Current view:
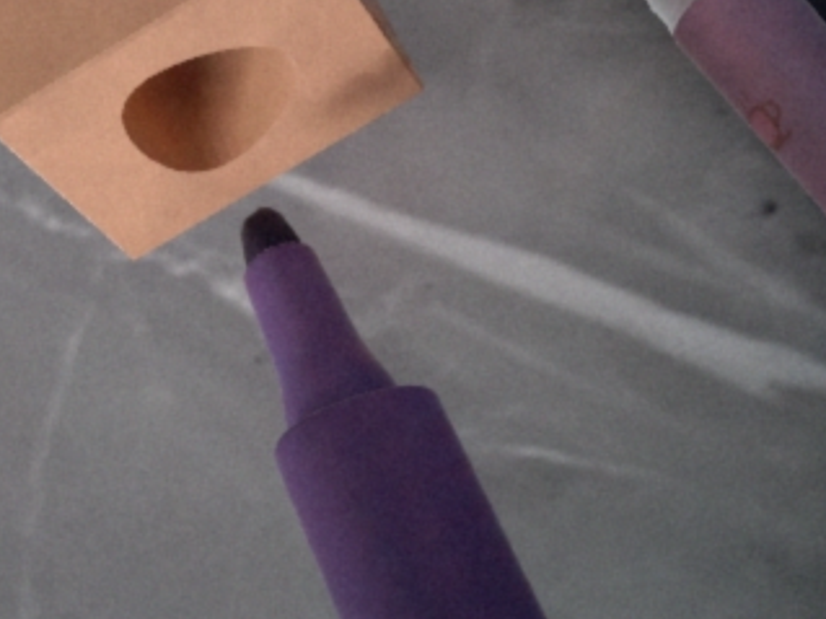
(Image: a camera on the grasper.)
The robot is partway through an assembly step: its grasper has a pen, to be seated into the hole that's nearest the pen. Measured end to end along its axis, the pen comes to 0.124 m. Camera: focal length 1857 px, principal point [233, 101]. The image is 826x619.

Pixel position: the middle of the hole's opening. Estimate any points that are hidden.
[210, 109]
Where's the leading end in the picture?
[256, 208]
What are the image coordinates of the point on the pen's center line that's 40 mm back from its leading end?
[419, 571]
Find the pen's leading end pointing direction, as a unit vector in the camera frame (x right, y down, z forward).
[-0.33, -0.72, 0.62]
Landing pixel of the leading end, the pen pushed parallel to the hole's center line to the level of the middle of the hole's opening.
[226, 138]
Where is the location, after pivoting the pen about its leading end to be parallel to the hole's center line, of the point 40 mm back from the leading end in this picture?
[417, 571]
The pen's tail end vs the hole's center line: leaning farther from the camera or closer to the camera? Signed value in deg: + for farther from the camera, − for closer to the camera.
0.1
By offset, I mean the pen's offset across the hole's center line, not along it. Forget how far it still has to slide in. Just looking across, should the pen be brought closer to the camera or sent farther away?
closer
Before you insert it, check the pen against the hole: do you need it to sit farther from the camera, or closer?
Closer
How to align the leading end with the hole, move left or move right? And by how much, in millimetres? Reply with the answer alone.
Left, 0.3 mm
